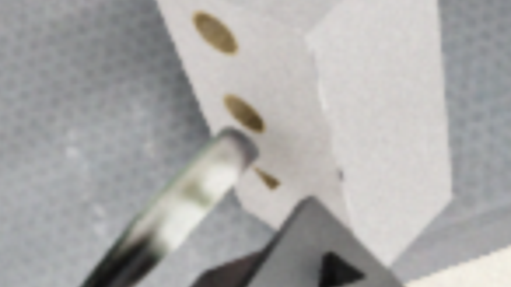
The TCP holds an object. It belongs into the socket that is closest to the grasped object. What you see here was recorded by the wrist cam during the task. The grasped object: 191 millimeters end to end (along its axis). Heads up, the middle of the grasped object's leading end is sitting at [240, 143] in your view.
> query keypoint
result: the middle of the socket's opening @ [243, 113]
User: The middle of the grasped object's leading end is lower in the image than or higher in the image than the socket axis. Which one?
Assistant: Lower
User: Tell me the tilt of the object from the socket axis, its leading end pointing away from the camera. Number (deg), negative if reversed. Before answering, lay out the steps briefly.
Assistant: If it were straight, the object would be seen about 70° from end-on
It's seen about 62° from end-on
Its back end leans 70 - 62 = 8° toward the camera, so its leading end points away from the camera
Answer: +8
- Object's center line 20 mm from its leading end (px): [185, 198]
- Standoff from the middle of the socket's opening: 7.5 mm
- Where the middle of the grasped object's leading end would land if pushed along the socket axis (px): [261, 122]
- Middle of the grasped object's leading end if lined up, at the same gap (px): [223, 134]
